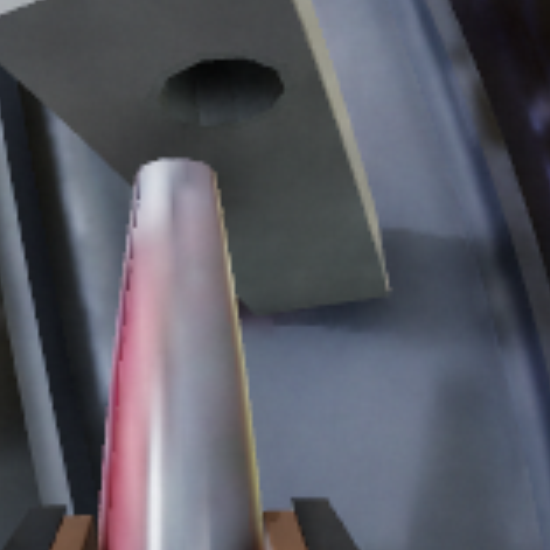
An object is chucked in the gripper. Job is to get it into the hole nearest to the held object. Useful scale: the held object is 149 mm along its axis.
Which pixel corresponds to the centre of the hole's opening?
(221, 93)
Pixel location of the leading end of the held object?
(175, 173)
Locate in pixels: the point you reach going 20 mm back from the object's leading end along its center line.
(178, 362)
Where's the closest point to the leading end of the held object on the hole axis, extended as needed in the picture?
(228, 135)
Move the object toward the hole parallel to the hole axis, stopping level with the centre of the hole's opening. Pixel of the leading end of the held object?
(170, 133)
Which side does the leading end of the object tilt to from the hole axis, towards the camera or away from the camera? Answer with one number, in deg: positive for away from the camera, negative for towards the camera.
-5
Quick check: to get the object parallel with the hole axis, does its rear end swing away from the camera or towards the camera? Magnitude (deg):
5° towards
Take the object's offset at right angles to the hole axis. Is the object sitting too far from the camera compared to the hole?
Yes
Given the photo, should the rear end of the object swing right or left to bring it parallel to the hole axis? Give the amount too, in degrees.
6° right
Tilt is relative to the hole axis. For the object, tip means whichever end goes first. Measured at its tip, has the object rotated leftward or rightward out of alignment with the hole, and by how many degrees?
Rightward, 6°
